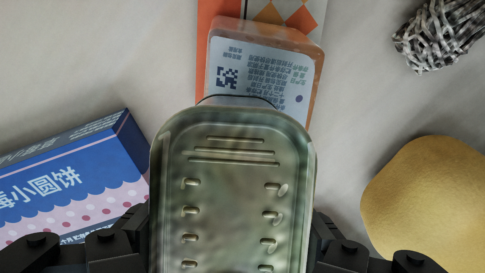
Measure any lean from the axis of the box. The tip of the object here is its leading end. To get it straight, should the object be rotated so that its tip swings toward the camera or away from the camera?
Toward the camera
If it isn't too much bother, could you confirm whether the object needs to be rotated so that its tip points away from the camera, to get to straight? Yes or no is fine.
No
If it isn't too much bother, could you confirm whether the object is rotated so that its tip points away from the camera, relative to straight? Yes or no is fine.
Yes
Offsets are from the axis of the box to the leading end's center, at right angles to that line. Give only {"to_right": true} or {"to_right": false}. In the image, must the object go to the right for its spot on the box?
{"to_right": true}
